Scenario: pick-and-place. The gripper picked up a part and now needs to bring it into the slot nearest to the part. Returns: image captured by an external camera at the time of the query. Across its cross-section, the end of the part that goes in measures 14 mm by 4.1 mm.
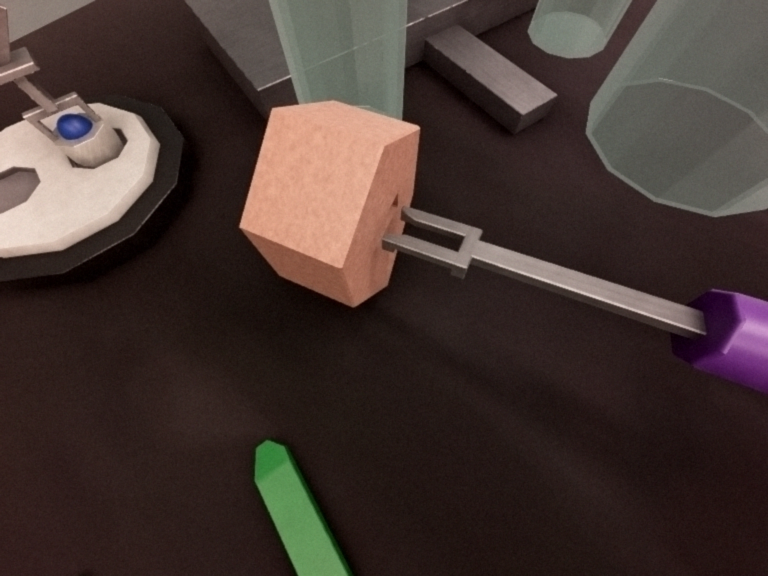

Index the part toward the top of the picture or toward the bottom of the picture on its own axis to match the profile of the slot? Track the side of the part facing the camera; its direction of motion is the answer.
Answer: down

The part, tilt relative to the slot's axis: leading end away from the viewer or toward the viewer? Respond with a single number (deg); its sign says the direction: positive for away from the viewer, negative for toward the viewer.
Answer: 4

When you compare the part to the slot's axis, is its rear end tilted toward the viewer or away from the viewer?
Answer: toward

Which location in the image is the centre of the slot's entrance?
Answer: (385, 222)

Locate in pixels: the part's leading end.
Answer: (392, 226)

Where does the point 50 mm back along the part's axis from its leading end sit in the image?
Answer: (596, 293)

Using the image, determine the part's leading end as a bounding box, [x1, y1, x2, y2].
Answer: [381, 204, 403, 249]

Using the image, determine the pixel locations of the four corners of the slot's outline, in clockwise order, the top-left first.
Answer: (398, 191), (397, 207), (373, 252), (372, 240)

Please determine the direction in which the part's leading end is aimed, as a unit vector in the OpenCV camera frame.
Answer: [-0.90, -0.35, 0.25]

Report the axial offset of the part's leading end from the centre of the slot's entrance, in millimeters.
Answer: 2.3 mm

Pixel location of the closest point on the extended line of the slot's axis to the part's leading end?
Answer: (393, 225)

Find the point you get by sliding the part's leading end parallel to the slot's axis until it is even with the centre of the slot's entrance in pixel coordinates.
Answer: (384, 223)
